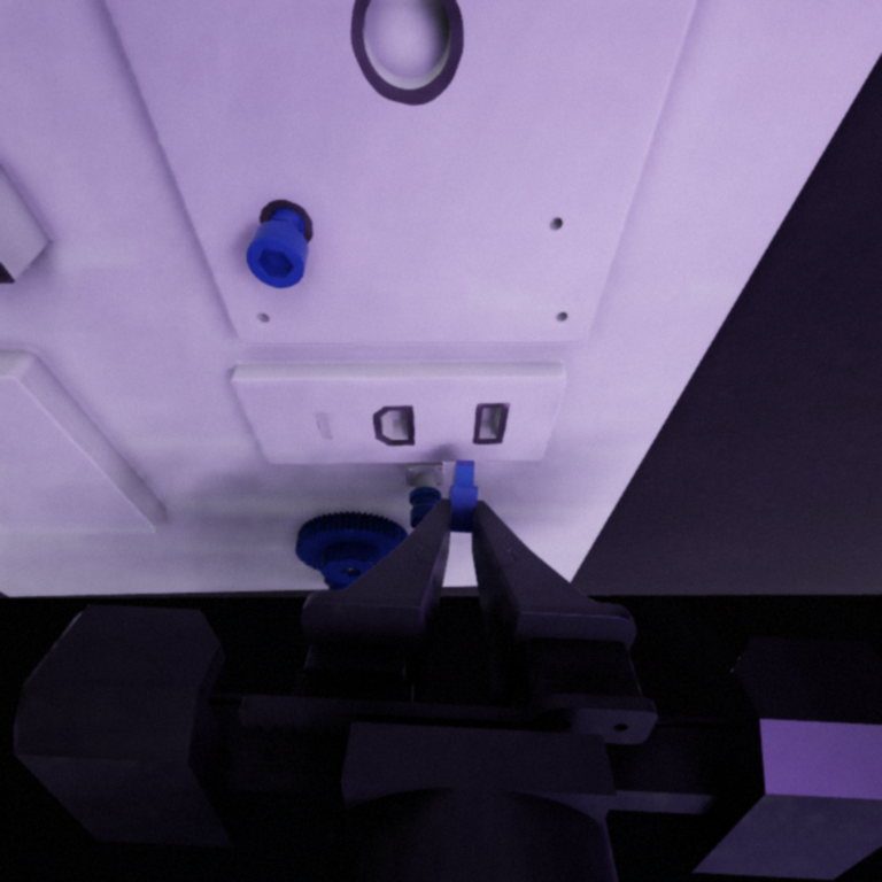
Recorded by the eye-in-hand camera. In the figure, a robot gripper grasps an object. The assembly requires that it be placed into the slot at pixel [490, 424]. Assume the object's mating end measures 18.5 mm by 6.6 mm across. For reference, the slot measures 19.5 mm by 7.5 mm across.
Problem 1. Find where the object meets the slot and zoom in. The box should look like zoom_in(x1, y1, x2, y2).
zoom_in(360, 390, 570, 600)
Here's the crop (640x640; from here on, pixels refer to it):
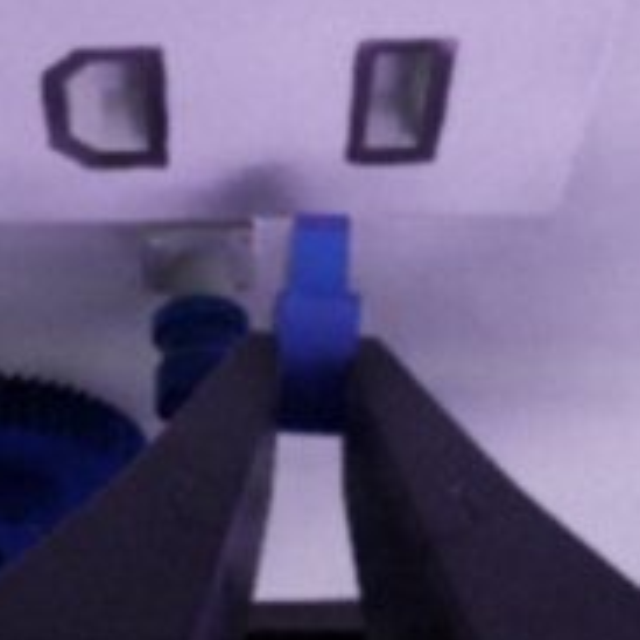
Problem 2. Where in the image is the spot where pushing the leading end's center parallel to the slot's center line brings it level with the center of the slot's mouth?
(311, 158)
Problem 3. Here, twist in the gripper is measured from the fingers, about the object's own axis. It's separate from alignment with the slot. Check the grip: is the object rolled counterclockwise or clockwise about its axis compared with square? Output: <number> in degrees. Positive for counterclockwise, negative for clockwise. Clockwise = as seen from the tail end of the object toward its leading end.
-3
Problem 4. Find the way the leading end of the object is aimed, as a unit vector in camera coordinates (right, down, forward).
[0.05, -0.97, 0.22]
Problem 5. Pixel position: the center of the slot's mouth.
(398, 105)
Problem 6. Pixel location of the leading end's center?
(316, 226)
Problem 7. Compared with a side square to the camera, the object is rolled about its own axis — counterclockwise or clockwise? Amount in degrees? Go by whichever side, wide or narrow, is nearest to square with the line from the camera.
Clockwise, 5°
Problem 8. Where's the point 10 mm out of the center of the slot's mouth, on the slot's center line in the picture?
(406, 167)
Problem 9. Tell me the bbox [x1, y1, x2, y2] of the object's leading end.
[285, 212, 350, 239]
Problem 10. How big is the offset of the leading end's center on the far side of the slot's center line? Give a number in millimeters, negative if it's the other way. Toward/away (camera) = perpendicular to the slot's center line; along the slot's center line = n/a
9.2
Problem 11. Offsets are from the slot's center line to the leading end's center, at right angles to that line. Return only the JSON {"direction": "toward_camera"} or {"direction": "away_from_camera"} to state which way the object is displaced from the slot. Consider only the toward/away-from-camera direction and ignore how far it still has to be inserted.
{"direction": "away_from_camera"}
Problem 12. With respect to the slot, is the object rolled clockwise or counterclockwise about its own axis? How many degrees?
Clockwise, 2°
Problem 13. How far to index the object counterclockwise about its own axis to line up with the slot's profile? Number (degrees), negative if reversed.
2
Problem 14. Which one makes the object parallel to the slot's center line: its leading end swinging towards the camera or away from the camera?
Away
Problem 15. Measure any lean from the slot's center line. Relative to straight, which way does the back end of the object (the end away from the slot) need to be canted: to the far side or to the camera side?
Camera side
